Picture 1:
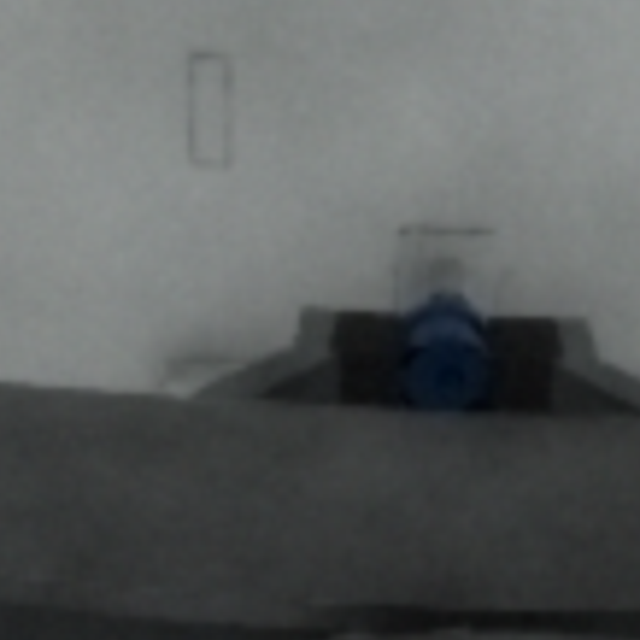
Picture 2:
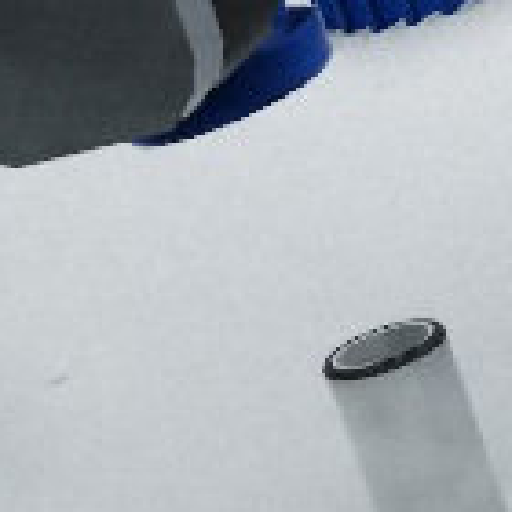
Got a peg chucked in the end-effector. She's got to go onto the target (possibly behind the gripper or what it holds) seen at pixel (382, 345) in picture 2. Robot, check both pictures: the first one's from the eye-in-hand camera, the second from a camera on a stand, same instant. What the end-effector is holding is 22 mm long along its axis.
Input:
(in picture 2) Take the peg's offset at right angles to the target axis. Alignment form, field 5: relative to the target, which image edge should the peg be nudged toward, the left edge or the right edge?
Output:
Right edge

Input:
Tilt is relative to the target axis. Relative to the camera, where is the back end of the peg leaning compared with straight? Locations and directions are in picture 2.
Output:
Away from the camera

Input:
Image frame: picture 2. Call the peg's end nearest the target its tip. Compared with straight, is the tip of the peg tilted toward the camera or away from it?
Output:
The tip is tilted 3° toward the camera.

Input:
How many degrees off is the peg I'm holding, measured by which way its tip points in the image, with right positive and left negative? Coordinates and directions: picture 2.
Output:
4°

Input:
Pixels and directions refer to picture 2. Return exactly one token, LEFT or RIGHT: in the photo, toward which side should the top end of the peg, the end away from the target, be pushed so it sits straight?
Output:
RIGHT
